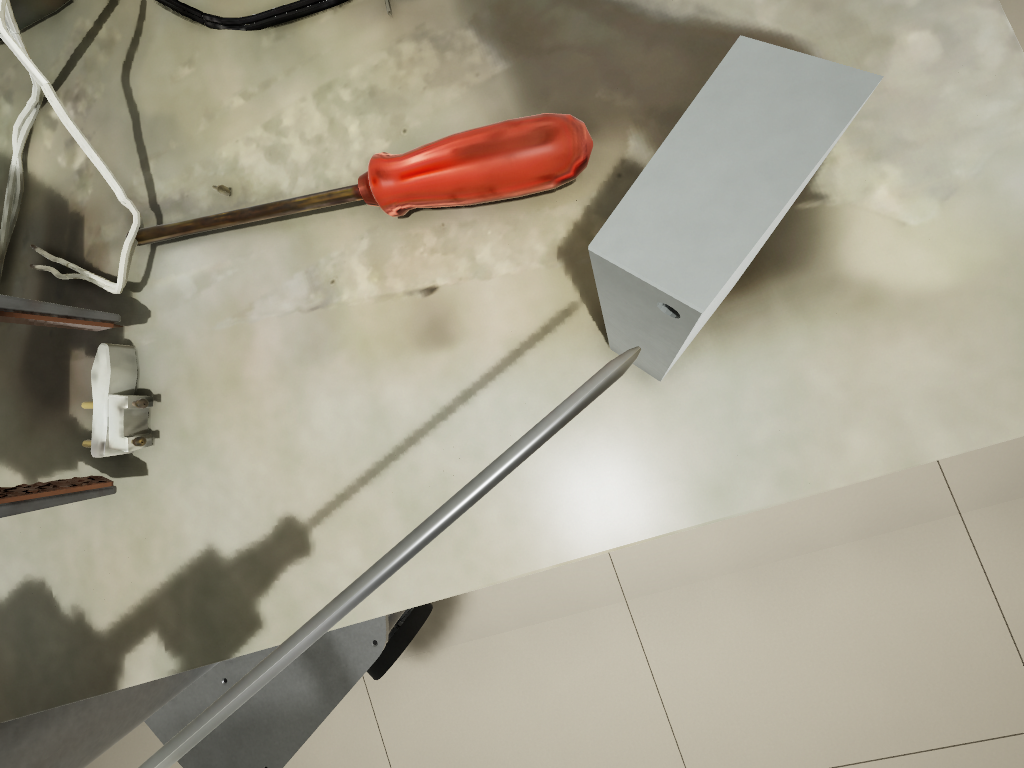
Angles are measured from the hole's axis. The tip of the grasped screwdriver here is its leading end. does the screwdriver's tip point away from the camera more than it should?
yes
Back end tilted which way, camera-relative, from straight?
Toward the camera.
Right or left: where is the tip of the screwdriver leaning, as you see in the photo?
right
